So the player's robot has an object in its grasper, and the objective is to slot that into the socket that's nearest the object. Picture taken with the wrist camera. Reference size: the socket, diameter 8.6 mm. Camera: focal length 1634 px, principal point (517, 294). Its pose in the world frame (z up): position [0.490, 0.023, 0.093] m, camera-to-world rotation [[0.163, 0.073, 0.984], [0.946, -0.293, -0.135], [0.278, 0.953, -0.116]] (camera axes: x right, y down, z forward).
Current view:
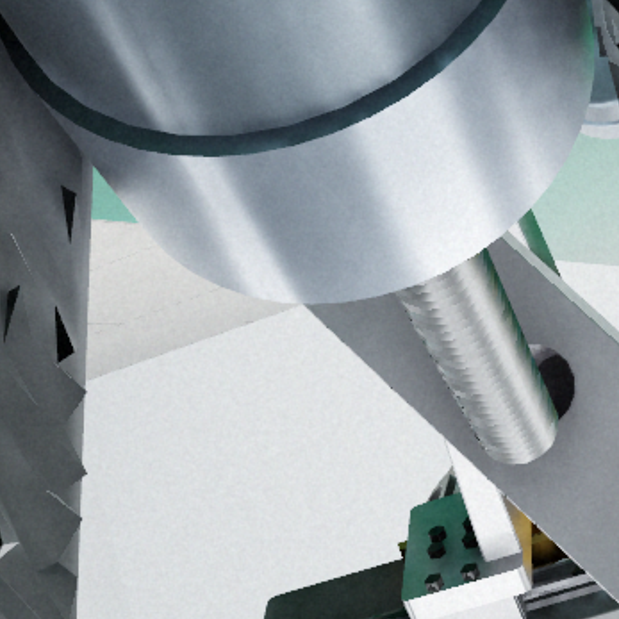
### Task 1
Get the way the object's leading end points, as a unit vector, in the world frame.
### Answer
[0.92, -0.08, 0.37]
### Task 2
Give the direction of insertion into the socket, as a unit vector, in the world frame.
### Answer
[1.00, 0.00, 0.00]
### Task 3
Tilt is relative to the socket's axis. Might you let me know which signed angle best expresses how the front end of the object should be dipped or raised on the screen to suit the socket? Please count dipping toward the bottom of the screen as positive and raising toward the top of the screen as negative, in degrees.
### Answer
-22°
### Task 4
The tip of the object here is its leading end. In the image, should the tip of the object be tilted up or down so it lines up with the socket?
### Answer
up
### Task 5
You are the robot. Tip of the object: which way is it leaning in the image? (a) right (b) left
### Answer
a
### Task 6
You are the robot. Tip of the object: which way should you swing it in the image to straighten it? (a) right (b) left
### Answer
b
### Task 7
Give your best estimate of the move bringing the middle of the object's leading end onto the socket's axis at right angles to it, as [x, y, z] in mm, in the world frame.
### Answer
[0.0, 0.9, -3.8]
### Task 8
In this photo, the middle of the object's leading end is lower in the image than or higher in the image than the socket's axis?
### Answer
Lower
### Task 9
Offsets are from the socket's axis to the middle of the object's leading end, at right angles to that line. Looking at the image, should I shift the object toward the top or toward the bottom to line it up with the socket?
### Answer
Shift it toward the top of the image.
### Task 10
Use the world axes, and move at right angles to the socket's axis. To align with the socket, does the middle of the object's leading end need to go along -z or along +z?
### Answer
-z
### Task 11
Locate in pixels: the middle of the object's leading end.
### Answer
(517, 425)
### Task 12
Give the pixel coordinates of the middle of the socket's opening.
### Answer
(533, 386)
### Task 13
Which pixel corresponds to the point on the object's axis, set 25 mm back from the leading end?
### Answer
(461, 311)
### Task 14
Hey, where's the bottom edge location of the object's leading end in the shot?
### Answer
(513, 464)
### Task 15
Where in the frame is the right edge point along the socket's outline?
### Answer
(575, 386)
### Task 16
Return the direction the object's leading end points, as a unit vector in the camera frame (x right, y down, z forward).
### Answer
[0.18, 0.44, 0.88]
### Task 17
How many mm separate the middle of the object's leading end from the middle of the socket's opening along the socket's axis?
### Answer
Hard to tell from nearly end-on: roughly 1 to 18 mm. A look from the side would settle it.
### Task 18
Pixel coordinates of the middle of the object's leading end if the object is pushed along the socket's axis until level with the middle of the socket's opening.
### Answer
(535, 424)
